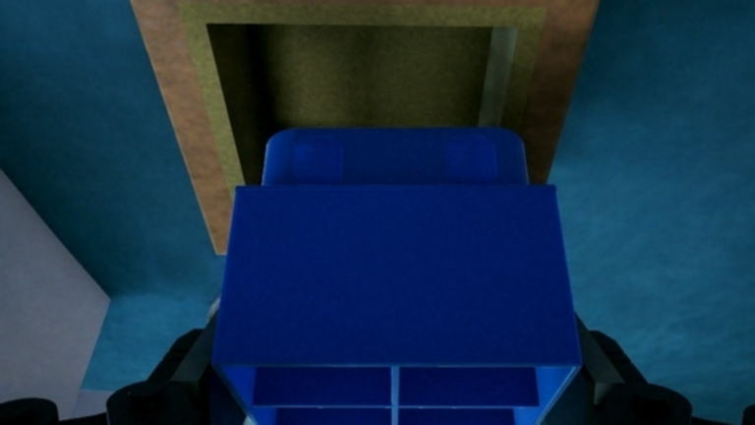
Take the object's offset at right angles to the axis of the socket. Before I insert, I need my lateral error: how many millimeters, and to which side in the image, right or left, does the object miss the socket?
8.2 mm, right
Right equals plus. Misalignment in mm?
8.2 mm
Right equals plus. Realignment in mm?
-8.2 mm
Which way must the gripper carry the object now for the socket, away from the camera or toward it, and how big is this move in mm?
Toward the camera, 8.6 mm.
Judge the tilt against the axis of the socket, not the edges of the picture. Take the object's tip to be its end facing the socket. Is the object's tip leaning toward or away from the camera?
It's leaning toward the camera.
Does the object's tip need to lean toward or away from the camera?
It needs to lean away from the camera.
